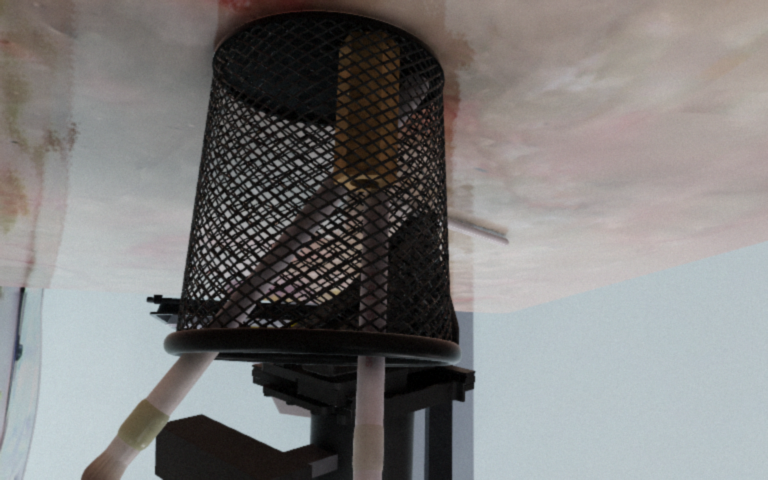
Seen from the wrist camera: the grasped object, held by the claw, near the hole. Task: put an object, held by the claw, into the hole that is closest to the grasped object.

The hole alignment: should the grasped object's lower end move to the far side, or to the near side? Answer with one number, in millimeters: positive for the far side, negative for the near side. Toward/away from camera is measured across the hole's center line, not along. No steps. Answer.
-3.4

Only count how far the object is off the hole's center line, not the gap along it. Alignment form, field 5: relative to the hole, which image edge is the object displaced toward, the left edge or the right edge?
Right edge

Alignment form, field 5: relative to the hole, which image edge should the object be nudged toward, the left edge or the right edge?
Left edge

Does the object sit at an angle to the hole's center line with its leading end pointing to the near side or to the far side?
Far side

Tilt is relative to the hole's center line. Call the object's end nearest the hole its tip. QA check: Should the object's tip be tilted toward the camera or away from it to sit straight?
The tip should be tilted 12° toward the camera.
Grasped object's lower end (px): (377, 190)
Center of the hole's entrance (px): (364, 183)
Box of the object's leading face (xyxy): [367, 185, 387, 195]
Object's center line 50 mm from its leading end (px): (371, 356)
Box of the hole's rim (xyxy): [349, 178, 379, 188]
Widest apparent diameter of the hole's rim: 29 px
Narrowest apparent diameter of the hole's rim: 9 px
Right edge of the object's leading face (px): (387, 190)
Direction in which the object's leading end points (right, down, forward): [0.02, -0.91, 0.42]
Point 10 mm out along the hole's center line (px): (363, 216)
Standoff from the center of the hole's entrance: 0.8 mm
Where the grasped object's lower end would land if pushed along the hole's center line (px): (377, 187)
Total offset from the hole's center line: 5.0 mm
